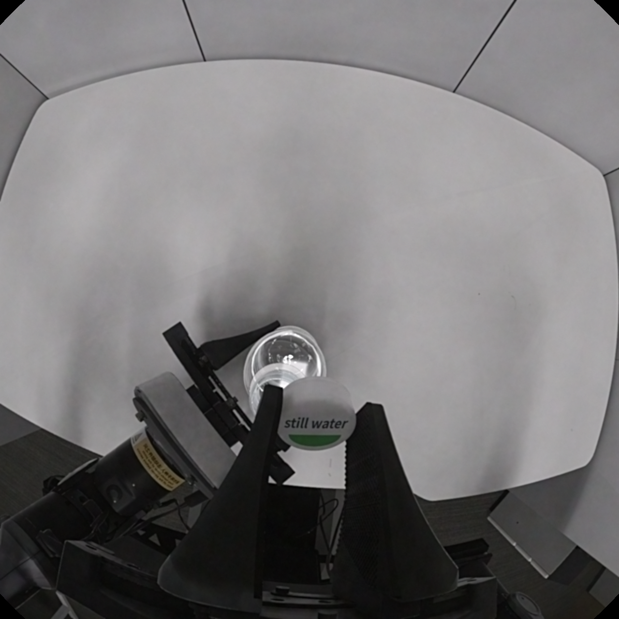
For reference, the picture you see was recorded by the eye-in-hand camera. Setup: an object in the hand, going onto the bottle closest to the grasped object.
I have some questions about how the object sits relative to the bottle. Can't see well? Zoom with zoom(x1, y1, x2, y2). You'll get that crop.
zoom(230, 300, 430, 500)
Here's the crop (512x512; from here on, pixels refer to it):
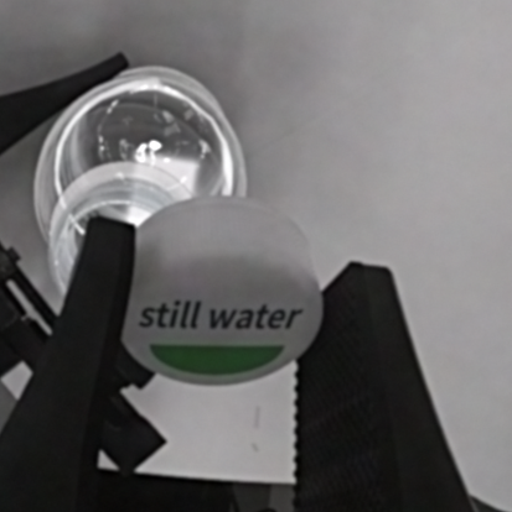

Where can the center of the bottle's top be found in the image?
[120, 263]

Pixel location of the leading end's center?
[216, 271]

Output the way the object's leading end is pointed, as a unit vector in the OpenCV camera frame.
[-0.04, -0.40, 0.92]

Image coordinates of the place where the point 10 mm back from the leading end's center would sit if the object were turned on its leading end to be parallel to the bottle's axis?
[219, 292]

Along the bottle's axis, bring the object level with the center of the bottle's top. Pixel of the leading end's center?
[212, 247]

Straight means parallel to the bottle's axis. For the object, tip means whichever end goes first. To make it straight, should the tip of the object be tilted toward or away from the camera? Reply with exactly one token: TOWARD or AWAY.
AWAY

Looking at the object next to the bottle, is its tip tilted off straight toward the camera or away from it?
Its tip is tilted off toward the camera.

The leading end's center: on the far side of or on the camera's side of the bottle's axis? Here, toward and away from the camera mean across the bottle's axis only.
Camera's side

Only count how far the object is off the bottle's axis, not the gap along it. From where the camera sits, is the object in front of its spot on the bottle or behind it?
in front

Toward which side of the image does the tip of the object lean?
Left

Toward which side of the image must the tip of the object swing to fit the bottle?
Right
